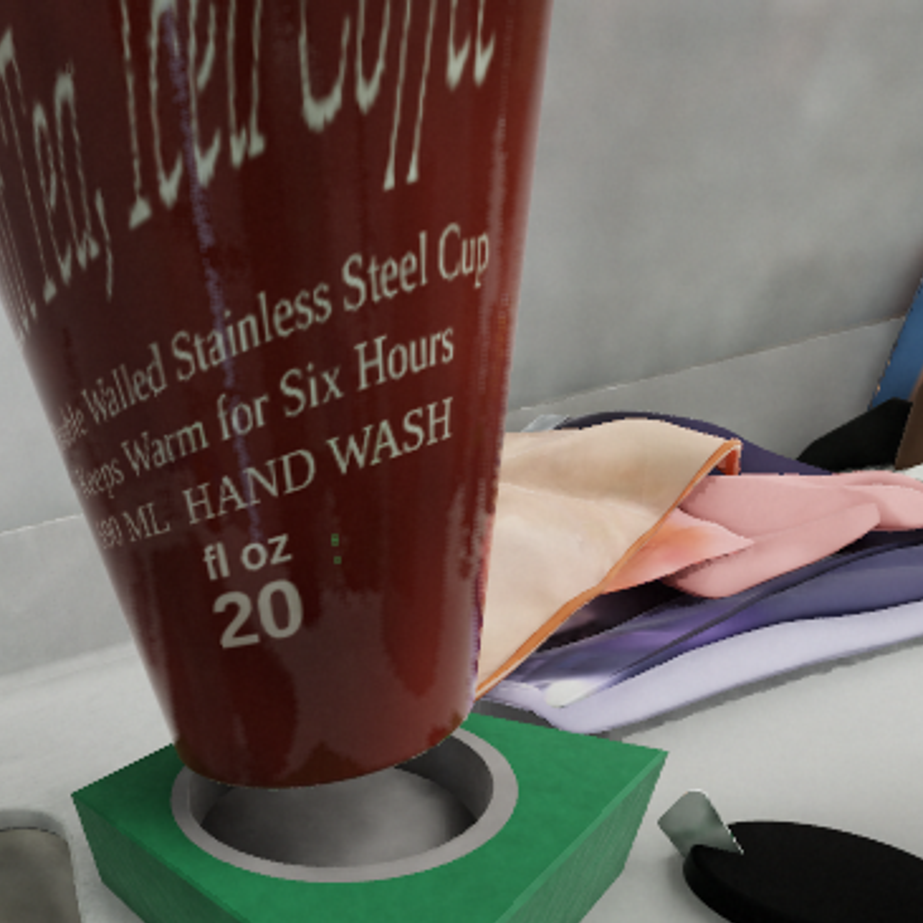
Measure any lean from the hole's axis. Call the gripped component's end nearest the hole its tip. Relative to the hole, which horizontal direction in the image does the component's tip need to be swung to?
Left
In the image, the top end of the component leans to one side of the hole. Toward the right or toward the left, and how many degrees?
Toward the left, 5°
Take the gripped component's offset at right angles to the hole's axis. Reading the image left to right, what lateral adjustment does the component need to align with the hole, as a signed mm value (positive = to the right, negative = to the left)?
+3.1 mm
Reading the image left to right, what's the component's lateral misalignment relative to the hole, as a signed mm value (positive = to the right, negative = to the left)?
-3.1 mm
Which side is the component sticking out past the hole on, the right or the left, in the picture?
left
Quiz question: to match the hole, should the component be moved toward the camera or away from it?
Toward it
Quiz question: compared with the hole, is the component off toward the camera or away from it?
Away from it
